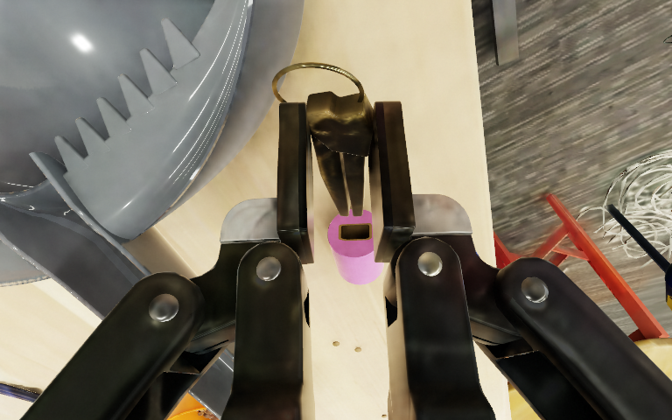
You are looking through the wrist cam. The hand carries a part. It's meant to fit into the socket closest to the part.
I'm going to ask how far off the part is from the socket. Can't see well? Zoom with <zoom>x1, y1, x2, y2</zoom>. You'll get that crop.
<zoom>260, 90, 470, 300</zoom>
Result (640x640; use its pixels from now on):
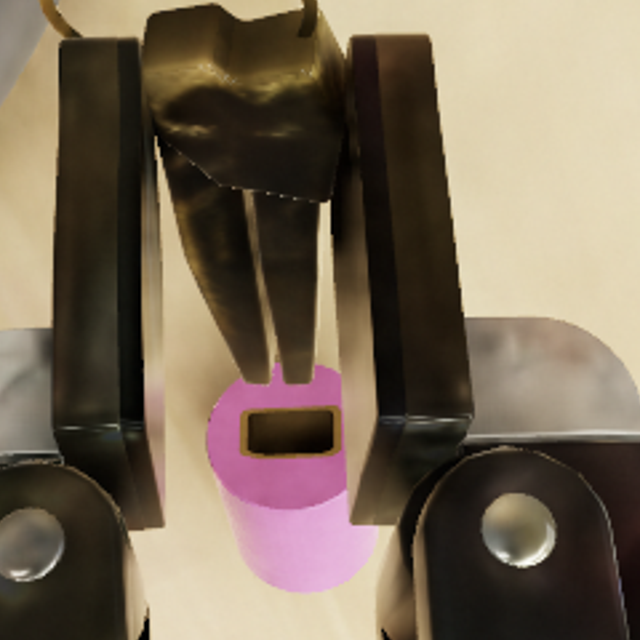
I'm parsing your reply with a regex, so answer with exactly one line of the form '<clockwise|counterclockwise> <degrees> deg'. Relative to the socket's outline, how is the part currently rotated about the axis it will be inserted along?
clockwise 7 deg
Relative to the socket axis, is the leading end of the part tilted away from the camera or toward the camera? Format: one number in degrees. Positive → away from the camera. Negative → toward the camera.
7
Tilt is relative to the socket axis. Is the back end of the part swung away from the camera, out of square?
No
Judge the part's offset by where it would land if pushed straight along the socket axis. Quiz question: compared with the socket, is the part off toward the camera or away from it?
Toward it
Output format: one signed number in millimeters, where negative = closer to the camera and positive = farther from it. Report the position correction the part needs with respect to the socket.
7.4
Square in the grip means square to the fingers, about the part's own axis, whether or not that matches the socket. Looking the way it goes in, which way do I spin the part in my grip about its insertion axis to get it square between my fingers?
Counterclockwise
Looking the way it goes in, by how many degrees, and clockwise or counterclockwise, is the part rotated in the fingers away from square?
It's rotated 9° clockwise away from square.
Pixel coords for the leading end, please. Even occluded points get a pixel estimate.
(277, 367)
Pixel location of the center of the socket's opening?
(290, 432)
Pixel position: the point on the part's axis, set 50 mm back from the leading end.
(241, 146)
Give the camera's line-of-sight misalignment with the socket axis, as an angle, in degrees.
29 degrees
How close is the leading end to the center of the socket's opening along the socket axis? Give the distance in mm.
32.5 mm
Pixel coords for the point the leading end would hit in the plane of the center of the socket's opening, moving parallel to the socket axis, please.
(295, 472)
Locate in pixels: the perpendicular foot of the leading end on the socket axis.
(272, 323)
